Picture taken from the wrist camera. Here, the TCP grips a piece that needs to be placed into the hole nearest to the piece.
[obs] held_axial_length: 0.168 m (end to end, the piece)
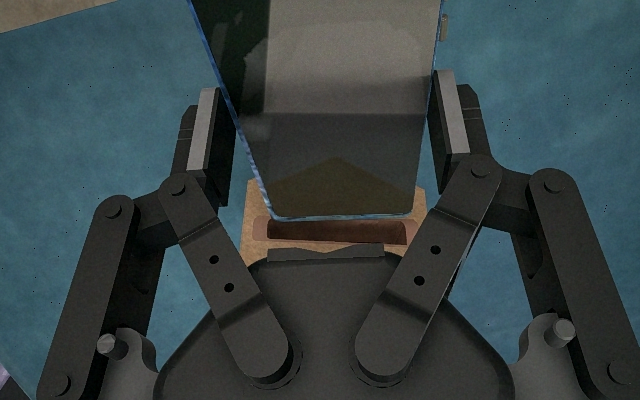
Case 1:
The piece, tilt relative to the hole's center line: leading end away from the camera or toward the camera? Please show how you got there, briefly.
Leading end at (340, 213)
50 mm back along its center line: (333, 155)
If it were straight, that would be at (353, 154)
The difference has a component of 3.2 px toward the camera
At about 1.89 px/mm, that's 3.2 / 1.89 = 1.7 mm
Its back end leans asin(1.7 / 50) = 2° that way, so its leading end points away from the camera
=> Away
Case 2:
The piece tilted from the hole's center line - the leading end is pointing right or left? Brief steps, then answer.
Leading end at (340, 213)
50 mm back along its center line: (333, 155)
If it were straight, that would be at (353, 154)
The difference has a component of 18.7 px left
At about 2.37 px/mm, that's 18.7 / 2.37 = 7.9 mm
Its back end leans asin(7.9 / 50) = 9° that way, so its leading end points right
=> Right
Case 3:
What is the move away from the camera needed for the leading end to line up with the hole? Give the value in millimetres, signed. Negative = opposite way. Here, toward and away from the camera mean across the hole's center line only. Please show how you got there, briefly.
Leading end at (340, 213), hole at (337, 229)
Gap along the axis ≈ 18.9 mm
Pushed straight in, it lands at (337, 230)
Its miss has a component of 1.0 px toward the camera
Scale that way ≈ 1.61 px/mm
Offset = 1.0 / 1.61 = 0.6 mm
=> +0.6
